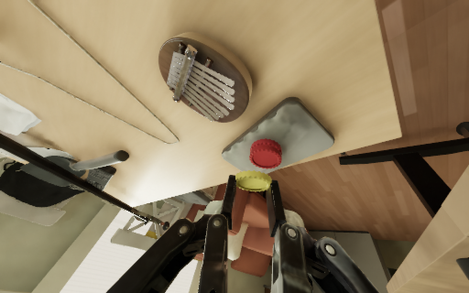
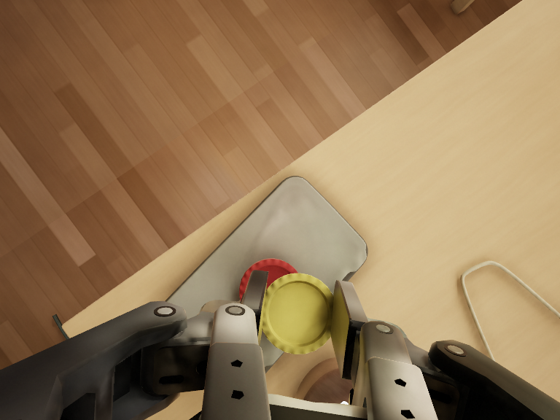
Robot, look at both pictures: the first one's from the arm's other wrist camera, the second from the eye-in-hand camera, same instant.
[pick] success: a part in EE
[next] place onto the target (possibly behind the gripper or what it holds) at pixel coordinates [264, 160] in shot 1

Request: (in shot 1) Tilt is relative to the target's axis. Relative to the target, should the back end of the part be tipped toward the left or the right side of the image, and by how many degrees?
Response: Toward the left side, 5 degrees
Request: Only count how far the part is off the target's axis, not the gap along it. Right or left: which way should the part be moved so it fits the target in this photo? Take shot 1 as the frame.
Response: right
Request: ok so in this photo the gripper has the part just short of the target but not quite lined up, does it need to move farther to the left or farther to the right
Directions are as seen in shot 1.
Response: farther to the right
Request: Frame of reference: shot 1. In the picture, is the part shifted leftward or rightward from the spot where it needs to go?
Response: It's shifted leftward.
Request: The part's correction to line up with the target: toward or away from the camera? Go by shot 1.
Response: Away
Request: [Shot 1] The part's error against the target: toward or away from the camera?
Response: Toward
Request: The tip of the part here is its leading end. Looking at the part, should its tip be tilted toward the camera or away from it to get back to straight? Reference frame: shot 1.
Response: away
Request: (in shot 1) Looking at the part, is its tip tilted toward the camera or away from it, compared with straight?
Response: toward
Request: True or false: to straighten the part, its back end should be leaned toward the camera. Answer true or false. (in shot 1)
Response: true
